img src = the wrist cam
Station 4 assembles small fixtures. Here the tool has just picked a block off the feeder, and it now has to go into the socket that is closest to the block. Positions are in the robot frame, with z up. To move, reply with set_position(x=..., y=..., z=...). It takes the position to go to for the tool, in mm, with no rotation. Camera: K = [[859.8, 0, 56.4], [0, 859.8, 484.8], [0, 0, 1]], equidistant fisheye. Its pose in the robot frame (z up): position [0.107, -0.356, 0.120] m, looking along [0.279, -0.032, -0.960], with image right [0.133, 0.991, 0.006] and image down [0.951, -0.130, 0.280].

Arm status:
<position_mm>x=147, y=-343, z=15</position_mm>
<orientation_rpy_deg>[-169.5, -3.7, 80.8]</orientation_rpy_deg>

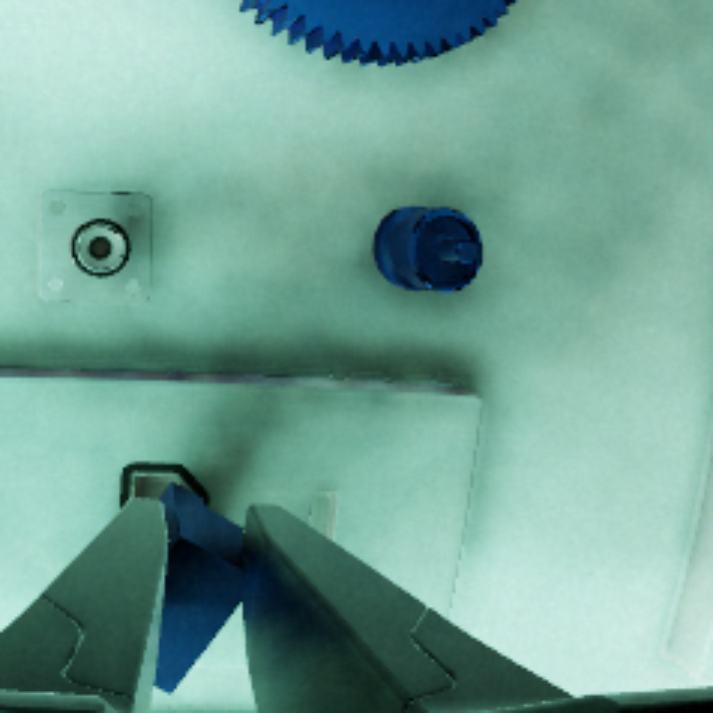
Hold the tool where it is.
set_position(x=147, y=-343, z=15)
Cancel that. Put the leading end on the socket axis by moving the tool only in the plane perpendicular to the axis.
set_position(x=148, y=-343, z=15)
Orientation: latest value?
[-169.5, -3.7, 80.8]
